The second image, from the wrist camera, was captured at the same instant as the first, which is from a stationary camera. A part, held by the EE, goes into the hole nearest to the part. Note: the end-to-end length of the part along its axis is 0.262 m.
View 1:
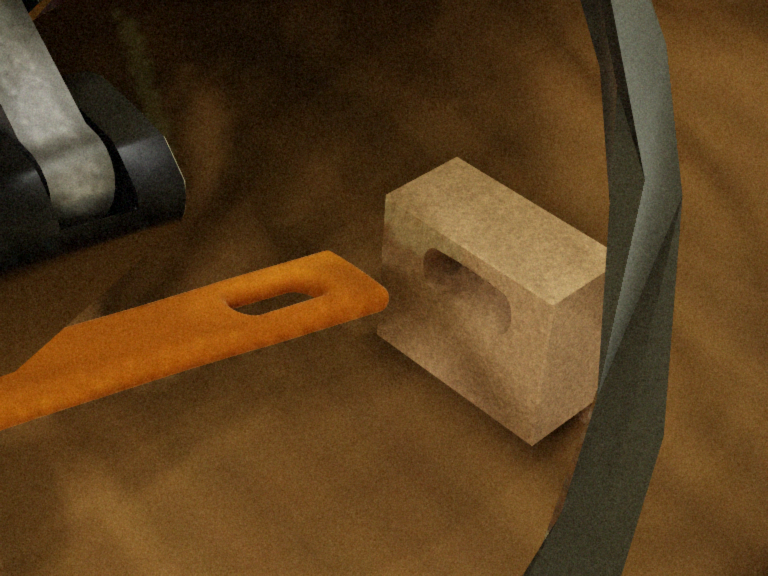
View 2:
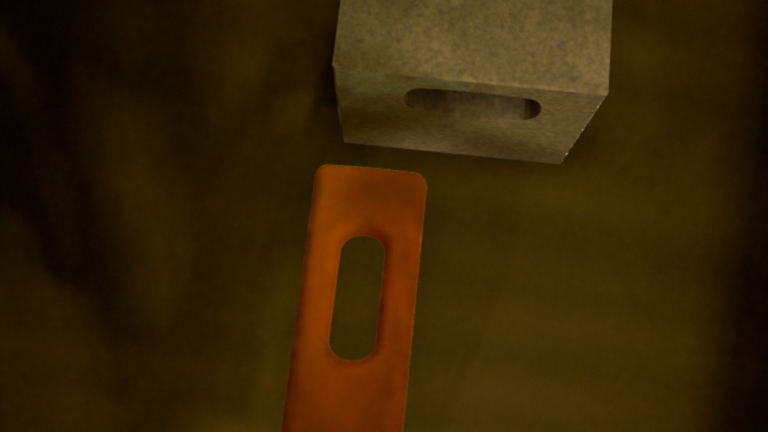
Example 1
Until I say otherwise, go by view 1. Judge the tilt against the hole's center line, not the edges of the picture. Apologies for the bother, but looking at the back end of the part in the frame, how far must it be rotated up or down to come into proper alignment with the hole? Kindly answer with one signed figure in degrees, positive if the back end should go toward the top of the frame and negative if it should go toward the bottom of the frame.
-9°
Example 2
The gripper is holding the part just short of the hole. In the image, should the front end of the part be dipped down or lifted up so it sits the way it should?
up
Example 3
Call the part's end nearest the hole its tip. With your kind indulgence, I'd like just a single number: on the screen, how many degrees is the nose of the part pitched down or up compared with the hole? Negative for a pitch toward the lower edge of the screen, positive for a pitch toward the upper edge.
-9°
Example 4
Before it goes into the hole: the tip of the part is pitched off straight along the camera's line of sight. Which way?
Away from the lens
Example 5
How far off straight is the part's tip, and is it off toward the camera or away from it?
13°, away from the camera
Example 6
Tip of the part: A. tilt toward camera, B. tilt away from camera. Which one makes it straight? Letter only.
A
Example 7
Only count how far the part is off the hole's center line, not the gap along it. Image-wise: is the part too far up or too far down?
Too far up
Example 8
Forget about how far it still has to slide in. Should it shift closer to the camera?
Yes
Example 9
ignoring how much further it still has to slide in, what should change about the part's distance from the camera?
make it closer
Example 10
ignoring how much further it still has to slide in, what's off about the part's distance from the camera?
it's too far
